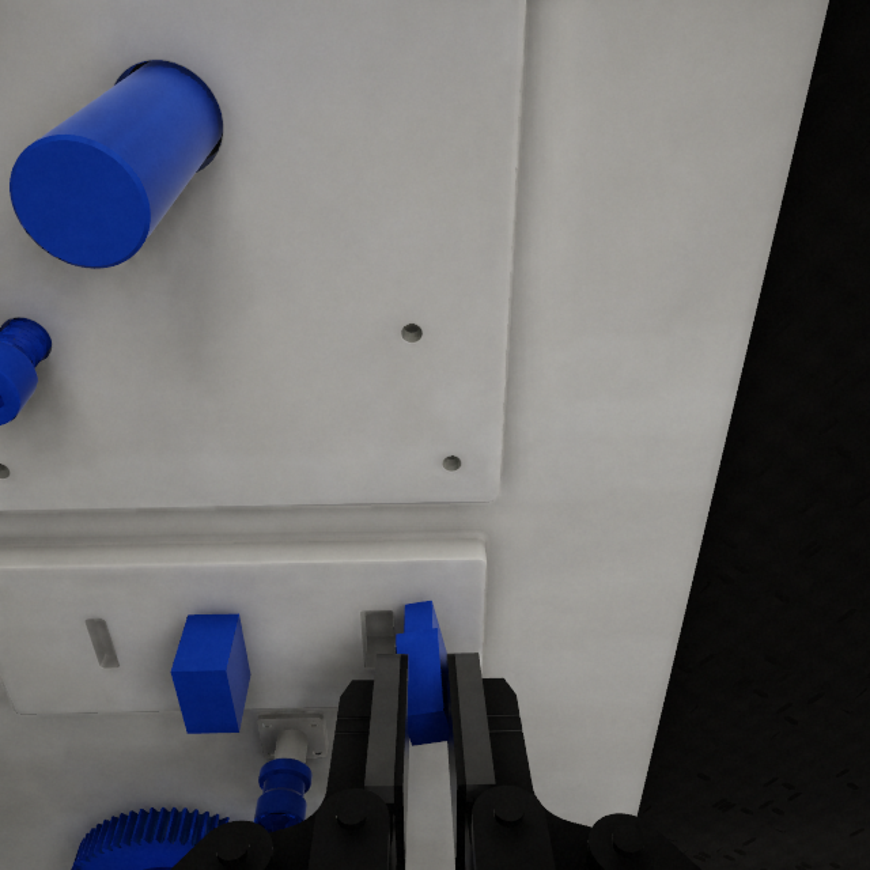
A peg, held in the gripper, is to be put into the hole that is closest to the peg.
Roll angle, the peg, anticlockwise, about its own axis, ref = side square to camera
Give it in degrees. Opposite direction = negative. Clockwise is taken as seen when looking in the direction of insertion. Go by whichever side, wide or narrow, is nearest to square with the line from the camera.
11.5
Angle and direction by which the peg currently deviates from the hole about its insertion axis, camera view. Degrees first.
11.5° counterclockwise
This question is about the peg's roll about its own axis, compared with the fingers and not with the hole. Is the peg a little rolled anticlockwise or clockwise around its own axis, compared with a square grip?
anticlockwise
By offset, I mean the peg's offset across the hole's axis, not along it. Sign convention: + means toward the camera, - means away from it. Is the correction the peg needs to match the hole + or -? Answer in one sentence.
The correction is -.
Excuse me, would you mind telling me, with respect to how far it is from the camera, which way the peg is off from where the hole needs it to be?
Too near the camera
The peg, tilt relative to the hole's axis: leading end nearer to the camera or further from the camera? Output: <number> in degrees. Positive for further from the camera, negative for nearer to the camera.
0.4
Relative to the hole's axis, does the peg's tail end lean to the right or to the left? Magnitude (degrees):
left, 0.5°
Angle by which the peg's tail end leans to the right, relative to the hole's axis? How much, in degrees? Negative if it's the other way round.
-0.5
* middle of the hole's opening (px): [378, 640]
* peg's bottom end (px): [426, 630]
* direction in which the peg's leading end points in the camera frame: [-0.02, -0.55, 0.83]
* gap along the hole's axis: 2 mm
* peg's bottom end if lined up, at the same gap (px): [378, 646]
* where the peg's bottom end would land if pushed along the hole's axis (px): [426, 624]
